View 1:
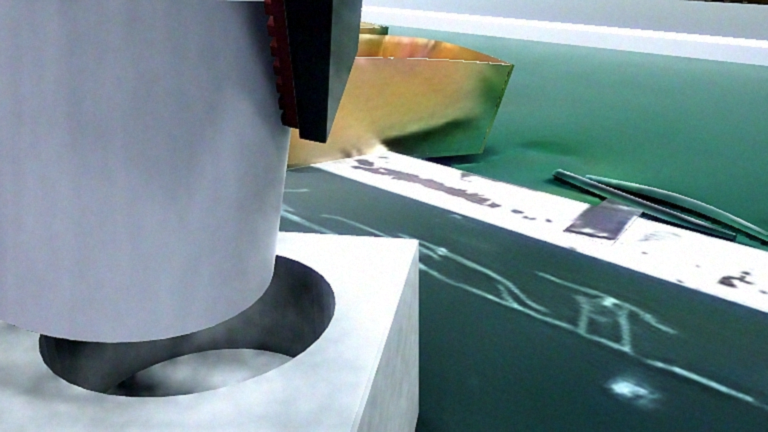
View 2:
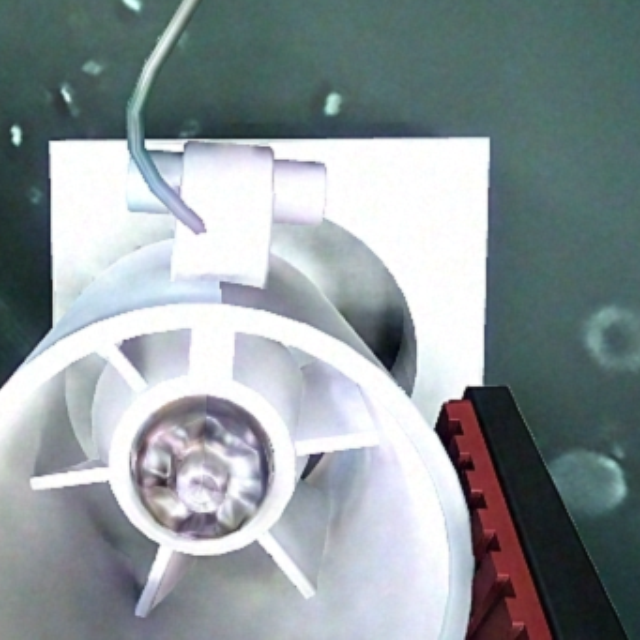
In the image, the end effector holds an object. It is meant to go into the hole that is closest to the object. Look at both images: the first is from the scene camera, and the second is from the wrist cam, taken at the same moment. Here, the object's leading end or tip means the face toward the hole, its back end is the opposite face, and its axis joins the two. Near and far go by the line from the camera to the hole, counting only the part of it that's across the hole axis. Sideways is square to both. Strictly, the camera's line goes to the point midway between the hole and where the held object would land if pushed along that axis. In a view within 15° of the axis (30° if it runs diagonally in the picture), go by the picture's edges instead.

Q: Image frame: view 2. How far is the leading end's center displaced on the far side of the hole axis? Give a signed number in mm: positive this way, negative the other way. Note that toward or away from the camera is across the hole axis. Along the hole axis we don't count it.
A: +7
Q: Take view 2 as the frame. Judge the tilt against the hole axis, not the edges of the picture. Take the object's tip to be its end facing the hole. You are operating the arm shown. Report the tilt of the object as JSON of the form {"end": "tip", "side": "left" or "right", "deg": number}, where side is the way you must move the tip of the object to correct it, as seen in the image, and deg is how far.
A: {"end": "tip", "side": "right", "deg": 10}
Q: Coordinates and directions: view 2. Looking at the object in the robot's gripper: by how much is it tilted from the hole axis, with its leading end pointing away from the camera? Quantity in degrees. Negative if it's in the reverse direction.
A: +4
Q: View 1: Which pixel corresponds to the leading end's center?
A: (127,258)
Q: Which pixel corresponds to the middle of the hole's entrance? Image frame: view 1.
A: (193,310)
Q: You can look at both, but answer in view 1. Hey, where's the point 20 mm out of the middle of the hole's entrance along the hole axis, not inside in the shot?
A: (181,218)
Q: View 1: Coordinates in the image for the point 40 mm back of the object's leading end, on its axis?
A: (131,53)
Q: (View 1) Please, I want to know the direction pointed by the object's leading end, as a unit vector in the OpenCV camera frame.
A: [-0.16, 0.90, 0.40]
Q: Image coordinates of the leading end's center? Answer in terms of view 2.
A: (202,385)
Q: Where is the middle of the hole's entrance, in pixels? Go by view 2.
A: (264,348)
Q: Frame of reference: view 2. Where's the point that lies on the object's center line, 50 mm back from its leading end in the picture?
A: (201,541)
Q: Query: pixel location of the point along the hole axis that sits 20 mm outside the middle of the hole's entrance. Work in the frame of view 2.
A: (253,383)
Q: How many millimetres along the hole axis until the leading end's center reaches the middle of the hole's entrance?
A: 13 mm
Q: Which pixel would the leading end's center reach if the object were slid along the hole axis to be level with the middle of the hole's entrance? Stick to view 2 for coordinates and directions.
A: (213,364)
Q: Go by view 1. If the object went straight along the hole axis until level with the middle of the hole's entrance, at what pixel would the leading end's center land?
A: (137,315)
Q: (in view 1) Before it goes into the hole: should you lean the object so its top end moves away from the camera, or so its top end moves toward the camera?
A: away
